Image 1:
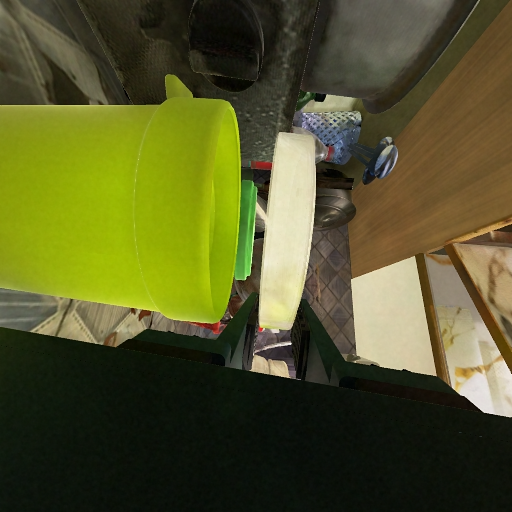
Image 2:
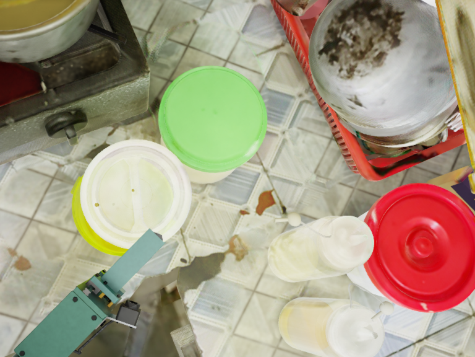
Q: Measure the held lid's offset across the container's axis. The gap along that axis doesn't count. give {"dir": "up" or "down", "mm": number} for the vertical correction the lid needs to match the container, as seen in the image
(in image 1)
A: {"dir": "up", "mm": 6}
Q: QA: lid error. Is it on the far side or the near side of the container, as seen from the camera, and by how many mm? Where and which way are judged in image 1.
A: Far side, 17 mm
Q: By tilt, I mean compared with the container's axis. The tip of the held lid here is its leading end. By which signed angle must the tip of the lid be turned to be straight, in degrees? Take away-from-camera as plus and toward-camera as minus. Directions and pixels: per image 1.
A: -6°
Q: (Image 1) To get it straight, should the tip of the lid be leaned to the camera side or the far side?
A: Lean it 6° to the camera side.
